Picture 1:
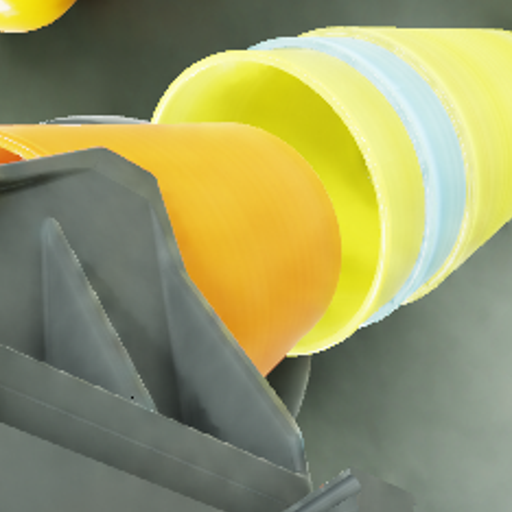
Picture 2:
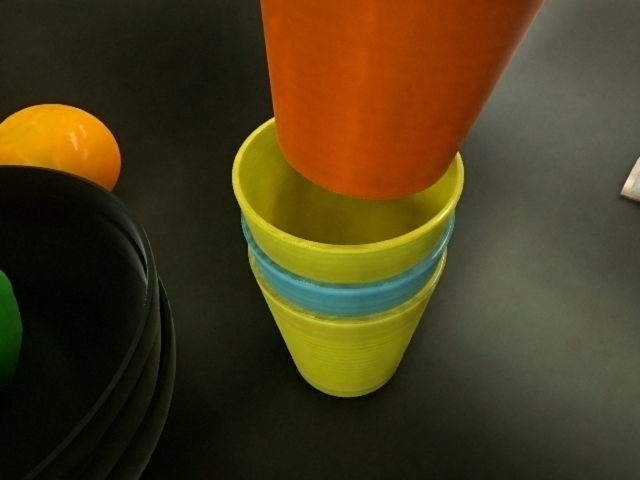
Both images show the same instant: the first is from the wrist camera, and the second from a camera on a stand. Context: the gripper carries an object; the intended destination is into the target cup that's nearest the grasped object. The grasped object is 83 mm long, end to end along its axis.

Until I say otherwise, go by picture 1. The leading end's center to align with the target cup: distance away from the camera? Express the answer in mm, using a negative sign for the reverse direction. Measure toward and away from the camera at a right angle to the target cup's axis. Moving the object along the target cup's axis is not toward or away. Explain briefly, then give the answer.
Picture 1: leading end at [242, 236], target cup at [254, 208]
Picture 2: leading end at [363, 143], target cup at [346, 164]
Let g be the gap along the axis, d the offset away from picture 1's camera, and s the offset downward in picture 1
s ≈ 5.2 mm
In picture 1 it looks 5.1 mm out along the axis: 0.69 g + 0.73 d - 0.01 s = 5.1
In picture 2 it looks 5.2 mm across the axis (right is positive): -0.98 d + 0.18 s = 5.2
Solving: g = 12.1 mm, d = -4.4 mm
Final answer: 4.4
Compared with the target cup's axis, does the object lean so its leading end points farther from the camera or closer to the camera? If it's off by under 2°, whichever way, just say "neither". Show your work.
If it were straight, the object would be seen about 44° from end-on
It's seen about 37° from end-on
Its tail end leans 44 - 37 = 7° closer to the camera, so its leading end points farther from the camera
Final answer: Farther
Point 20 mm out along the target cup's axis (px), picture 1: [200, 228]
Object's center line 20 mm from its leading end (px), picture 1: [192, 256]
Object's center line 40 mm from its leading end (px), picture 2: [388, 19]
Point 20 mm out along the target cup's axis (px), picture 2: [347, 114]
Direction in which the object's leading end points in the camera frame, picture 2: [-0.10, 0.68, 0.73]
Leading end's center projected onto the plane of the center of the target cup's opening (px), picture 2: [362, 172]
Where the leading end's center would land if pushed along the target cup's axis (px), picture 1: [274, 223]
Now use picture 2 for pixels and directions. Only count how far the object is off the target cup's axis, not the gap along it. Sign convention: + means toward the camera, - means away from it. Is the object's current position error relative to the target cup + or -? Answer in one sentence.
The error is +.
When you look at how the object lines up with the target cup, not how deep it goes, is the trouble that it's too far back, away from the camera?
No
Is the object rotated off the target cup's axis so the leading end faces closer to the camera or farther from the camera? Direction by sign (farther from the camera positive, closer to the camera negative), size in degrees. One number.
-1
